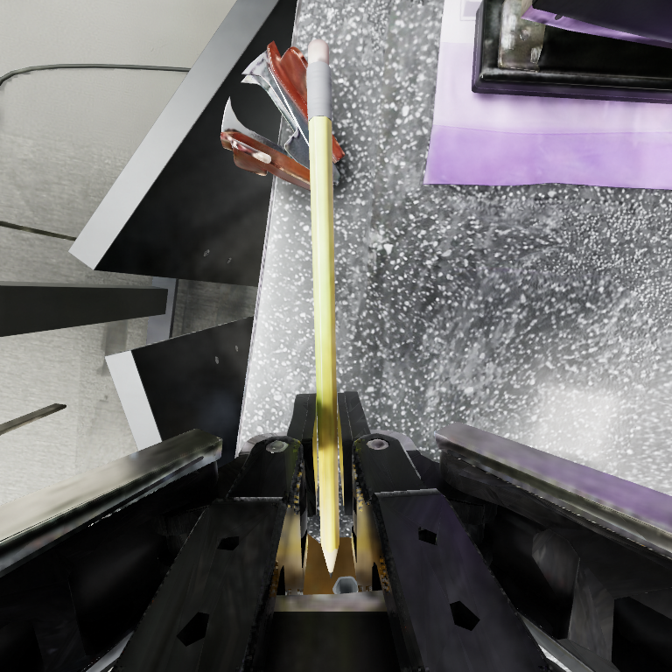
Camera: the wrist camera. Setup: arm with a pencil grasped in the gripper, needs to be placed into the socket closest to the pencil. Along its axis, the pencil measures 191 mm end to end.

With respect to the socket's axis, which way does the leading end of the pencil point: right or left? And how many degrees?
Left, 1°
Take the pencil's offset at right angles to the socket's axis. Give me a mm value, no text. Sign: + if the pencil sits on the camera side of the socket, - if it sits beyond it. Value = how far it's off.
-3.3
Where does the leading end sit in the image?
(331, 577)
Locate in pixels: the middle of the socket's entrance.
(346, 588)
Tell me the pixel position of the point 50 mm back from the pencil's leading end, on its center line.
(328, 465)
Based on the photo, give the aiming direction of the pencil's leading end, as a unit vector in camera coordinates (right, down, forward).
[0.02, 0.99, 0.15]
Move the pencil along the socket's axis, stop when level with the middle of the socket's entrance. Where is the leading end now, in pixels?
(331, 581)
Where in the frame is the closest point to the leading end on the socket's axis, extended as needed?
(346, 584)
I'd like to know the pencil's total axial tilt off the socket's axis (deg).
1°
